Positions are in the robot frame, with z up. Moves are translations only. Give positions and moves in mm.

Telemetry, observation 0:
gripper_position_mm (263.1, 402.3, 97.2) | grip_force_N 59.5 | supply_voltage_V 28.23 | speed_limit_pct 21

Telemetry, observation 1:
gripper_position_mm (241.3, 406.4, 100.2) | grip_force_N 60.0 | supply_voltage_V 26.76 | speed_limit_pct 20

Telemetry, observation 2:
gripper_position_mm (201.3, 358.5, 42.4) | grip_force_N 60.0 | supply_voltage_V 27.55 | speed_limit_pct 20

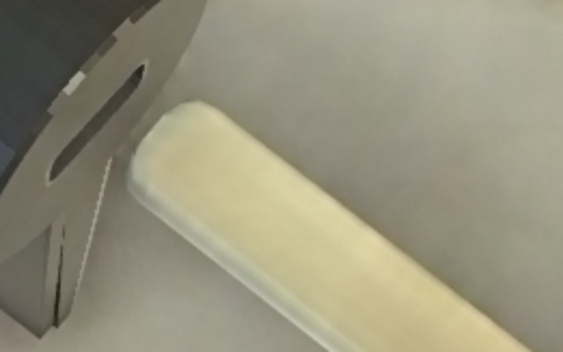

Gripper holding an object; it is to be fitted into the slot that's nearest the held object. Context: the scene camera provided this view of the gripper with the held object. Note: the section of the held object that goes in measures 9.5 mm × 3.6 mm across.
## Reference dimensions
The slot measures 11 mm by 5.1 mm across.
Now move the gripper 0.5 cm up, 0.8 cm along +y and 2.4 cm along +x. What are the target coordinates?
(225.3, 366.5, 47.4)
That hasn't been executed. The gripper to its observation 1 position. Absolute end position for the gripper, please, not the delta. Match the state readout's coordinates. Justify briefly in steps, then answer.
Now at (201.3, 358.5, 42.4)
Move by (40.0, 47.9, 57.8)
x: 201.3 + 40.0 = 241.3
y: 358.5 + 47.9 = 406.4
z: 42.4 + 57.8 = 100.2
Final answer: (241.3, 406.4, 100.2)
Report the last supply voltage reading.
27.55 V
